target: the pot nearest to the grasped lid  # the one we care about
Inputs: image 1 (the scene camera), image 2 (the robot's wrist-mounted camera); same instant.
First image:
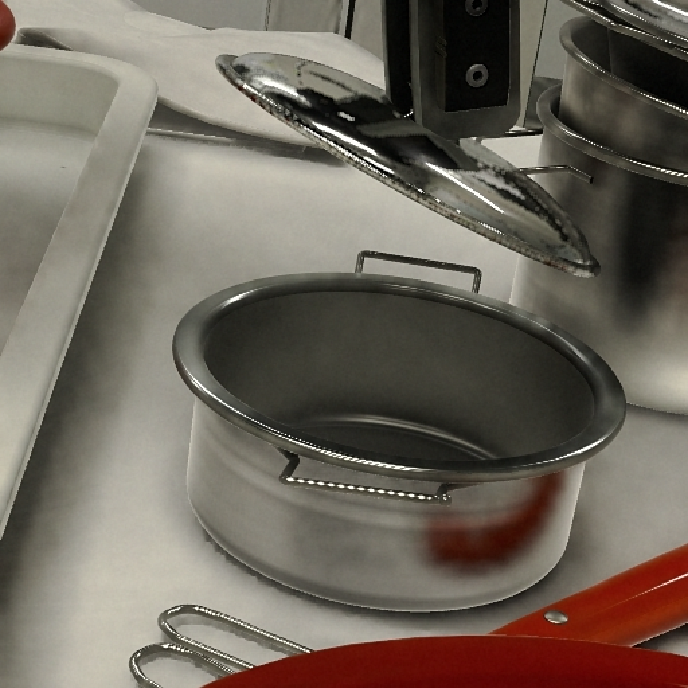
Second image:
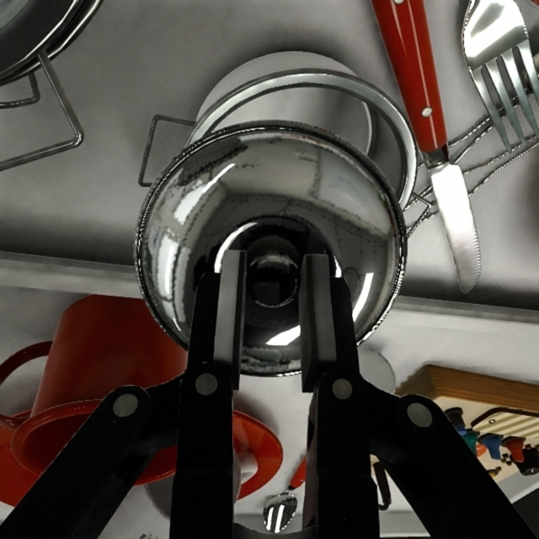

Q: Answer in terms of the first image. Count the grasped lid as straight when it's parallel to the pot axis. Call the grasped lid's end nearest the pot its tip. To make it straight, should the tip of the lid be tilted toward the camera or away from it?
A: The tip should be tilted 12° away from the camera.
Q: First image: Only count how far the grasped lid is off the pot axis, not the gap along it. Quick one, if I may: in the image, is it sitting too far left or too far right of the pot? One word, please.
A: left
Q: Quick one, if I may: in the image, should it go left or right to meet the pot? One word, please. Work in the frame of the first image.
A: right
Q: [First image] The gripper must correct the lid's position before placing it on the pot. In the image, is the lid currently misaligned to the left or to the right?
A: To the left
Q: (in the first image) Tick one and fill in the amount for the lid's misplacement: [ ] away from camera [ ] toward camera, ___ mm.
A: Away from camera, 14.1 mm
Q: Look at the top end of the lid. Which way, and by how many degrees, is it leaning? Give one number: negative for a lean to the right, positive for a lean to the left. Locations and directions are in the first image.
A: -20°
